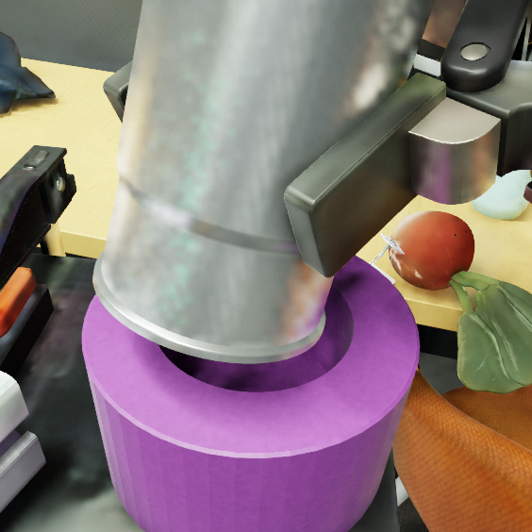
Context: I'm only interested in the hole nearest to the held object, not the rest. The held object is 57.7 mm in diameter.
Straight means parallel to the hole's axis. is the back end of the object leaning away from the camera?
yes
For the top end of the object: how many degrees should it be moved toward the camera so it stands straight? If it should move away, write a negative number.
+10°
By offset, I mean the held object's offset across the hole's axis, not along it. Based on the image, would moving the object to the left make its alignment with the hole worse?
Yes
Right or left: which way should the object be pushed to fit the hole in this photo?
It should be pushed to the right.
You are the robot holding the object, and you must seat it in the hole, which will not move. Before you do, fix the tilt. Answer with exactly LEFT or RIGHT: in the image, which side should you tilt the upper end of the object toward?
LEFT
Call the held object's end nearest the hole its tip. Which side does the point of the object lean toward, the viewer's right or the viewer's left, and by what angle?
The viewer's left, 13°
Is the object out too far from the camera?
No
